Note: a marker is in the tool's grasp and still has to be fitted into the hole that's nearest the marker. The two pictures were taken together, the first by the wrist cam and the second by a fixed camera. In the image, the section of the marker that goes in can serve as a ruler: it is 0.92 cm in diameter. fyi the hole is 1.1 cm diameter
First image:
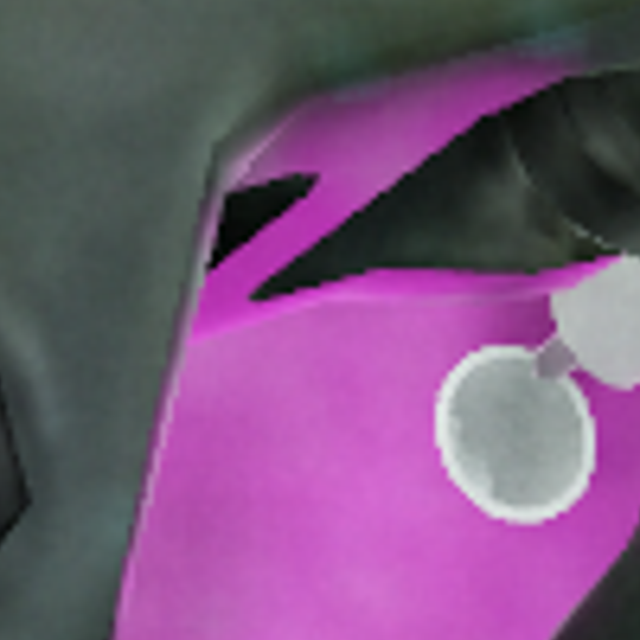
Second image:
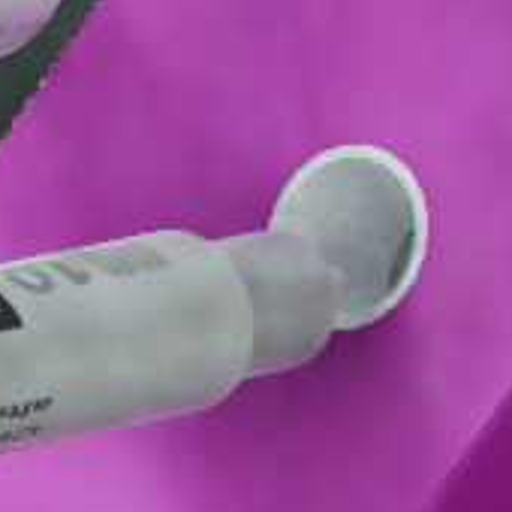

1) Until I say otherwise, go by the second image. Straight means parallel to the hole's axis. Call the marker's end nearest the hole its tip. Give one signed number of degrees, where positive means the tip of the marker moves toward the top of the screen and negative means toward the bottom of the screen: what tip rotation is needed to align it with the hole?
-18

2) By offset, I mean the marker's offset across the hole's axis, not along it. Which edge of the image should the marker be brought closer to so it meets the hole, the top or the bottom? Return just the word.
top

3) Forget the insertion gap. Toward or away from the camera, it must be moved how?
Away from the camera

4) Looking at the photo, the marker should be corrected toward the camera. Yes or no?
No

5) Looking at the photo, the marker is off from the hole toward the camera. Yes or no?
Yes
